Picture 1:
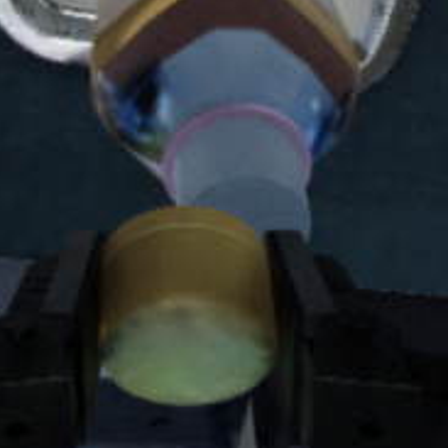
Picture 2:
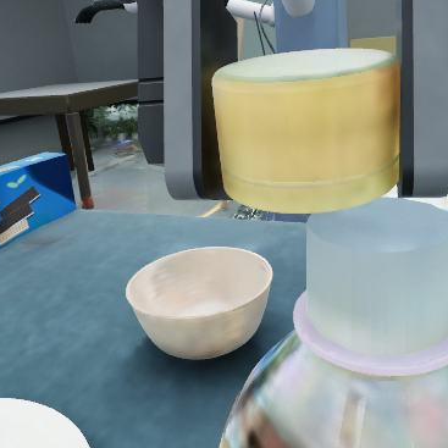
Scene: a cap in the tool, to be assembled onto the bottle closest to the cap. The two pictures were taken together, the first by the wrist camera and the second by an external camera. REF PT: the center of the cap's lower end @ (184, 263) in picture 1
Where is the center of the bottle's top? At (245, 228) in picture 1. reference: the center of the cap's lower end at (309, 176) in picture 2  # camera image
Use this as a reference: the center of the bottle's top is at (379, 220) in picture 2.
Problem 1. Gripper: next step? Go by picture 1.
Swing the cap's back end 5° toward the viewer, pivoting on its leading end. Move the cap 12.6 mm to the right. Then guide it straight on.

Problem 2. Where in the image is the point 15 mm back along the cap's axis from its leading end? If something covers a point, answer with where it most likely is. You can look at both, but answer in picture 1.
(186, 328)

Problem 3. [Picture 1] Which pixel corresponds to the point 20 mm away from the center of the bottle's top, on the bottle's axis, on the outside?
(254, 303)

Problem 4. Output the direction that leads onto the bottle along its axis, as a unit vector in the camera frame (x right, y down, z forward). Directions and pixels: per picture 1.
[-0.01, -0.50, 0.86]

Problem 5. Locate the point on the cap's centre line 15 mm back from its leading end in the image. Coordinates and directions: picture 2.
(304, 96)

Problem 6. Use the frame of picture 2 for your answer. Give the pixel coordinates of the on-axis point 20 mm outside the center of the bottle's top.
(379, 113)

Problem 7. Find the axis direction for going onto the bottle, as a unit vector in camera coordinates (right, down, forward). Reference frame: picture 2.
[0.08, 0.95, 0.29]

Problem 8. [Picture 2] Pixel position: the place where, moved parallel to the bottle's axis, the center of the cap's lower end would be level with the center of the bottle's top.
(311, 221)

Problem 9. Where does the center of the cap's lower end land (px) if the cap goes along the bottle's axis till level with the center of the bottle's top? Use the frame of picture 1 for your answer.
(183, 232)

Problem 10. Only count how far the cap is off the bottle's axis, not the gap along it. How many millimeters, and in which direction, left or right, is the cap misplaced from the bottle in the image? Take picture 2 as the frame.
12.6 mm, left

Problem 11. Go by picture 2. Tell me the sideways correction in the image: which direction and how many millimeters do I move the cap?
Right, 12.6 mm
